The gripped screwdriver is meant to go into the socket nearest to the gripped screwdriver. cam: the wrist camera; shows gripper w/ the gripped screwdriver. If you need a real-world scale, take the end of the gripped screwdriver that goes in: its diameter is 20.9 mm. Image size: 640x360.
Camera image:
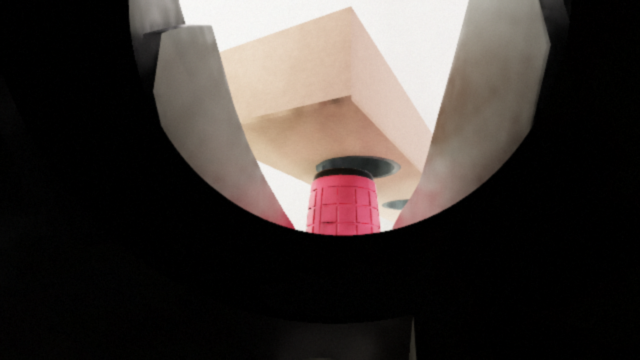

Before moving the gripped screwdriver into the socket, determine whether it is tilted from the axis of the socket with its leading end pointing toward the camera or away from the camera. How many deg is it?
away, 1 degree

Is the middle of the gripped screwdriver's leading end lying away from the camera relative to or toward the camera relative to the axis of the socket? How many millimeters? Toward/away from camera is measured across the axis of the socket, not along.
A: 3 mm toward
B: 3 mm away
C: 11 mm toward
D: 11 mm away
A

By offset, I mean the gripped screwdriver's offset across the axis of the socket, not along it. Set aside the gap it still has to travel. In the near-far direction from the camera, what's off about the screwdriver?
It's too near the camera.

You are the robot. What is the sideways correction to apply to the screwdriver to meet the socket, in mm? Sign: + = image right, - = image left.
+4 mm

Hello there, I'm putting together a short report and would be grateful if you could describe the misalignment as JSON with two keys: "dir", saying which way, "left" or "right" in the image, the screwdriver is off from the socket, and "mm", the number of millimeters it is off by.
{"dir": "left", "mm": 4}
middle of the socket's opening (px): (357, 169)
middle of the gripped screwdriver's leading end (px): (343, 172)
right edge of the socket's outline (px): (394, 168)
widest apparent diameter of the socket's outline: 73 px
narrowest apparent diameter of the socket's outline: 21 px
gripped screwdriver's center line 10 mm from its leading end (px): (343, 205)
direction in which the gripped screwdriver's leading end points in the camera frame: [0.02, -0.96, 0.28]
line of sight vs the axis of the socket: 73 degrees
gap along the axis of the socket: 2 mm
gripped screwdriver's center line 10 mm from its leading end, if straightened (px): (343, 205)
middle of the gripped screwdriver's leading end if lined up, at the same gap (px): (357, 175)
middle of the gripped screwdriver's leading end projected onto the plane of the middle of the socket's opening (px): (343, 166)
